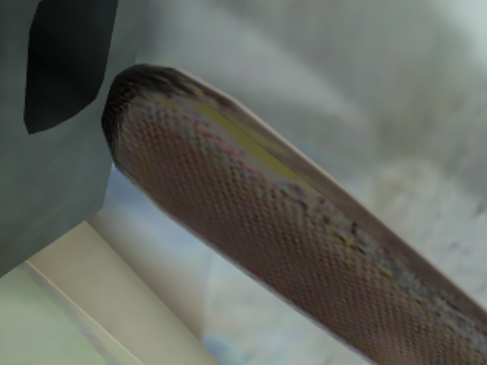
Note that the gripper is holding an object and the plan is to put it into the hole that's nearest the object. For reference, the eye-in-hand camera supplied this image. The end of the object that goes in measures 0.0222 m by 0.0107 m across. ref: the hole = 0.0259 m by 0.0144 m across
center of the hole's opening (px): (71, 58)
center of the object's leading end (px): (121, 96)
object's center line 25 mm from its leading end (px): (276, 221)
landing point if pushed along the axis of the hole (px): (84, 65)
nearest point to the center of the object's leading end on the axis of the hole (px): (110, 90)
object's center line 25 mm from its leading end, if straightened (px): (275, 223)

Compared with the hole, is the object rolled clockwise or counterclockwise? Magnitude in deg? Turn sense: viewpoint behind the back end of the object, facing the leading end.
6° clockwise

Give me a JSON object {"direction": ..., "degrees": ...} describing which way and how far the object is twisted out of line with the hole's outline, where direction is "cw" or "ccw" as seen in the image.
{"direction": "cw", "degrees": 6}

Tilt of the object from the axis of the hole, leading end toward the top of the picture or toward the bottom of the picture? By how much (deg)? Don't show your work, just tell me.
1° down

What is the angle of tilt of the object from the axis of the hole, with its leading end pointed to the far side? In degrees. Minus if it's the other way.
0

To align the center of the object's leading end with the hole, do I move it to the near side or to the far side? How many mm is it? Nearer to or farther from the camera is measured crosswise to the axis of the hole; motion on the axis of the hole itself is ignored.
3.8 mm to the near side

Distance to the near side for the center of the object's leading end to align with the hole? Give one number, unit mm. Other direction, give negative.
3.8
